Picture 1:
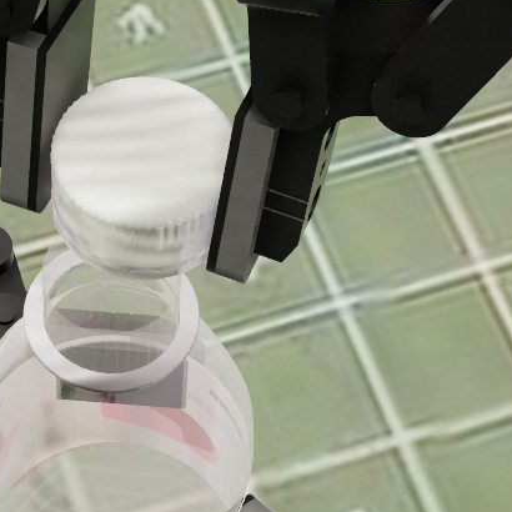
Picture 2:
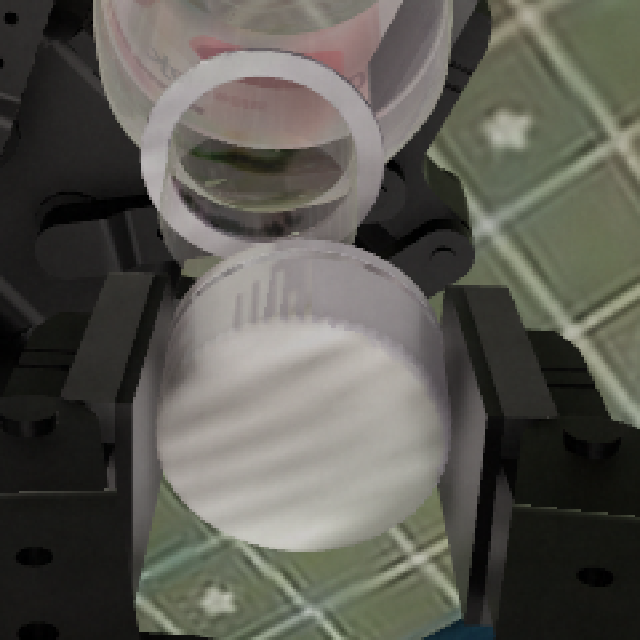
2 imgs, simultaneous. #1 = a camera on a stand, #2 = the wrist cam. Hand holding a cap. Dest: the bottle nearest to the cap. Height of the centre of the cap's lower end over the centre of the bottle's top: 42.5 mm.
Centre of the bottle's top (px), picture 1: (111, 313)
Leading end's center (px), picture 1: (143, 203)
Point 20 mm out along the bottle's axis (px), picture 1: (112, 256)
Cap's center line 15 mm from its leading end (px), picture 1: (145, 151)
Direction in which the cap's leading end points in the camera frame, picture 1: [-0.05, 0.52, 0.85]
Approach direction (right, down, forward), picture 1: [-0.05, 0.50, 0.86]
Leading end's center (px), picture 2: (305, 358)
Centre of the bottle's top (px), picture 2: (262, 162)
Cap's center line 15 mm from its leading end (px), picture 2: (302, 440)
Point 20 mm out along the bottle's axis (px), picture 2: (257, 239)
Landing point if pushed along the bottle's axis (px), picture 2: (308, 174)
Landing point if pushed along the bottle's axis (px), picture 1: (139, 330)

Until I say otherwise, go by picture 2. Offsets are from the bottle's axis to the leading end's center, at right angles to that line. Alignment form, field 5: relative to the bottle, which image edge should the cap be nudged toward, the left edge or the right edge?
Left edge

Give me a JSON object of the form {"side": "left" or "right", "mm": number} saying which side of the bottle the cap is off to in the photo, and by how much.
{"side": "right", "mm": 6.3}

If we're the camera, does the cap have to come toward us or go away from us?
toward us

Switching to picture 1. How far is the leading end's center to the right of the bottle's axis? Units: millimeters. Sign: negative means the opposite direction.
5.4

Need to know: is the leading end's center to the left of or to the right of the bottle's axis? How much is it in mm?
Right, 5.4 mm
